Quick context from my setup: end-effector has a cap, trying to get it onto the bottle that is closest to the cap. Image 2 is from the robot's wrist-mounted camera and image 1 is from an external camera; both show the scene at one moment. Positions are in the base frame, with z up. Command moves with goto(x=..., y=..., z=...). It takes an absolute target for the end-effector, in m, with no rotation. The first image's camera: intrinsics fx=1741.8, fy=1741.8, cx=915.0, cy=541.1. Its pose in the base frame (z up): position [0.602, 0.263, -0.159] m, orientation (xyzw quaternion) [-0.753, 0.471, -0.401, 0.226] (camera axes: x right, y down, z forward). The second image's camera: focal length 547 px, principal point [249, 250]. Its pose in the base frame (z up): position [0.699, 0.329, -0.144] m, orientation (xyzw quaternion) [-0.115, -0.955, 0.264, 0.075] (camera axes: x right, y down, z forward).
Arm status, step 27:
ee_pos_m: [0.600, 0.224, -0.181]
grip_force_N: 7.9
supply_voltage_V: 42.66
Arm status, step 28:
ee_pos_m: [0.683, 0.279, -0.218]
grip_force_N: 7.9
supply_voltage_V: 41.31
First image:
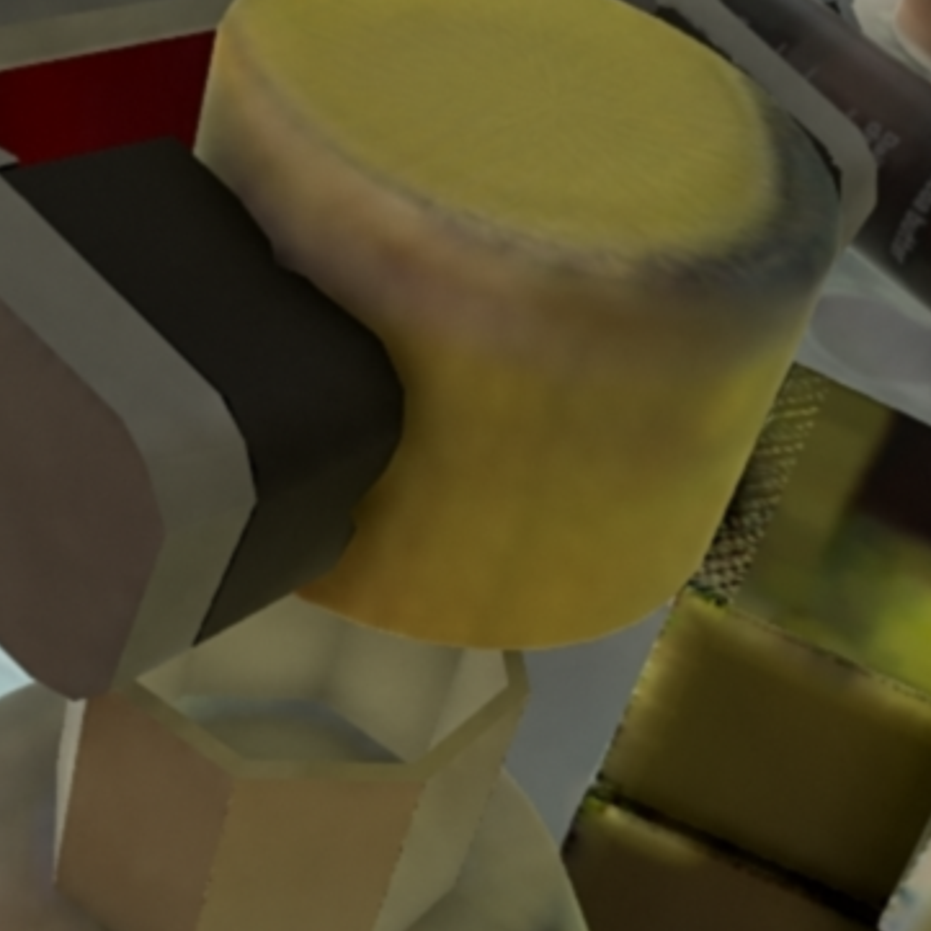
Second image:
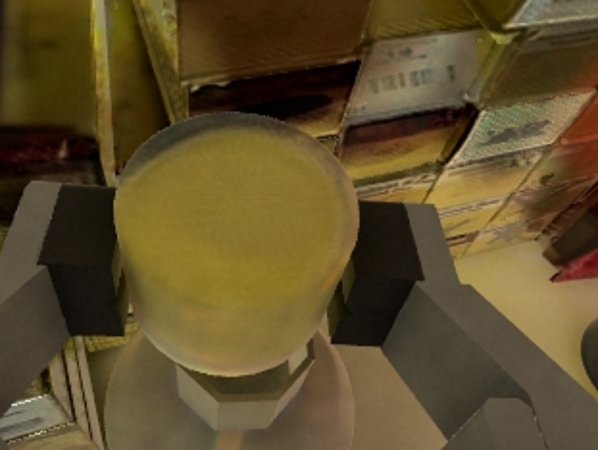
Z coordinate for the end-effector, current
-0.218
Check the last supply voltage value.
41.31 V
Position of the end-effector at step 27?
[0.600, 0.224, -0.181]
